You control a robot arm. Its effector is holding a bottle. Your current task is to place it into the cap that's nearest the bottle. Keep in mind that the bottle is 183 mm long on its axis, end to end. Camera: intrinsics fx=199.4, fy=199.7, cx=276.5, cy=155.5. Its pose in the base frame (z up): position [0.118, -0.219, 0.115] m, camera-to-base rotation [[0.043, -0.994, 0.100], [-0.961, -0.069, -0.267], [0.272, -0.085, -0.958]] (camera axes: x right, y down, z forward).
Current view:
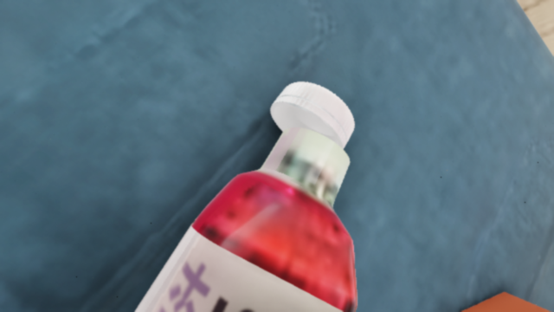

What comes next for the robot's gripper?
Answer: Swing the bottle's tail end 5 degrees left and 2 degrees away from the camera, pivoting on its leading end. Shift the bottle 8.6 mm left and 0.9 mm away from the camera. Then push it straight in.
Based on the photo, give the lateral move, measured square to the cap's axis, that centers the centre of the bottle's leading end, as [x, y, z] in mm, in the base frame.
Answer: [4.4, 6.8, -3.1]
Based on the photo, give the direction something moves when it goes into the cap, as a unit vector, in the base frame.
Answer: [0.84, -0.54, 0.00]
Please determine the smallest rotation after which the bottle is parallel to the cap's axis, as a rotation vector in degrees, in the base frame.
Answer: [-2, -3, -4]
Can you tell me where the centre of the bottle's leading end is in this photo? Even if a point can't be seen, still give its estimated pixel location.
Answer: [314, 149]
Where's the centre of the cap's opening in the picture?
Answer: [304, 130]
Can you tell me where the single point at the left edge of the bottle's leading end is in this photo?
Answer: [282, 132]
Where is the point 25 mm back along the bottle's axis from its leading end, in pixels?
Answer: [289, 197]
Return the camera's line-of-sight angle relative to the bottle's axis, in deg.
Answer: 67
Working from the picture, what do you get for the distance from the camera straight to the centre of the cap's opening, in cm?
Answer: 9.7 cm
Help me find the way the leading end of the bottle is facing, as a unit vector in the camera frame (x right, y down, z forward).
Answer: [0.48, -0.83, 0.27]
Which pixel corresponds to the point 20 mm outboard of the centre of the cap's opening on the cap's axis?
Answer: [281, 165]
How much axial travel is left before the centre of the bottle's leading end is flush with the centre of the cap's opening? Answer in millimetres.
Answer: 5.4 mm
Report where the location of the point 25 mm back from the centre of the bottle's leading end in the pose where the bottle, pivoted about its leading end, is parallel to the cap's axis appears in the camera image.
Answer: [284, 195]
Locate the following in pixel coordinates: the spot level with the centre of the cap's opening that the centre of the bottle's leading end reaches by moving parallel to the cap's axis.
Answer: [320, 140]
